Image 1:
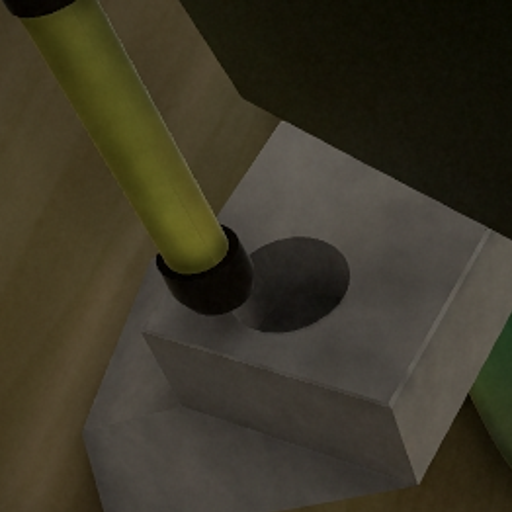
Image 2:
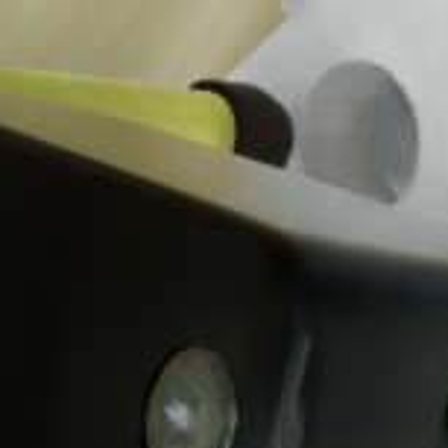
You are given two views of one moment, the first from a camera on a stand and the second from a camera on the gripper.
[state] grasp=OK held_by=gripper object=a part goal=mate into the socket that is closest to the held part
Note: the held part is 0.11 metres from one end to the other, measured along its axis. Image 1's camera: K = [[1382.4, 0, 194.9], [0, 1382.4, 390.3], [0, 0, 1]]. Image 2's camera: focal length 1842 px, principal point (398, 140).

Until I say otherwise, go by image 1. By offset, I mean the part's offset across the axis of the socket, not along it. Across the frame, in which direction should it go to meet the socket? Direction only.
right

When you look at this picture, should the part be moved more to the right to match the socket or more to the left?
right

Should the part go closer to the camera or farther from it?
Farther

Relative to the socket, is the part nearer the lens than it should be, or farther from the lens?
Nearer

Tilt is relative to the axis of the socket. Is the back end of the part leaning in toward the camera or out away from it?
away
